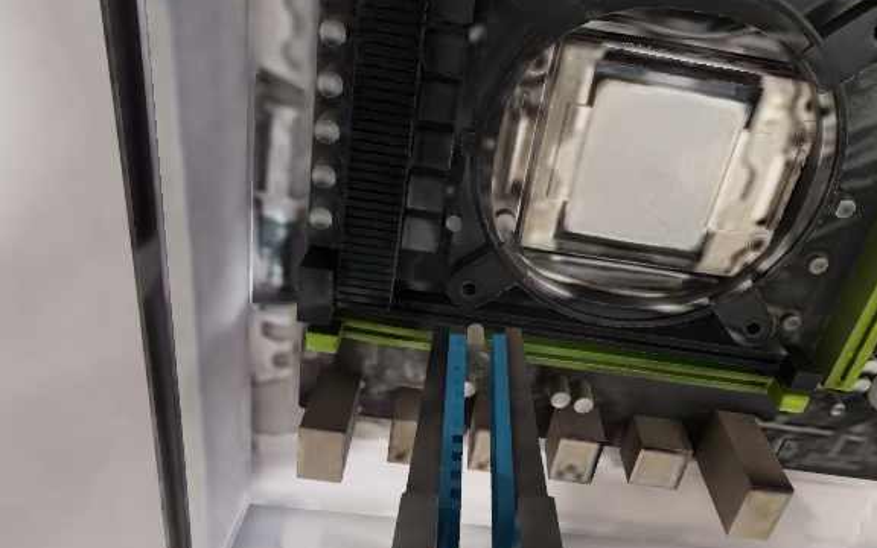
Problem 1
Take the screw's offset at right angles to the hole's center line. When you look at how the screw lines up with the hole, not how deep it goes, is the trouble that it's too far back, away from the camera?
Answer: Yes
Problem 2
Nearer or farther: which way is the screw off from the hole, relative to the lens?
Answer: Farther
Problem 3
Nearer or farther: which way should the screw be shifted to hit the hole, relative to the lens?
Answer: Nearer
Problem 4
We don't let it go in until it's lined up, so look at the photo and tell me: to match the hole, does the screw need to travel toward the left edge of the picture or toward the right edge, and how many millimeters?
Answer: Toward the left edge, 1.8 mm
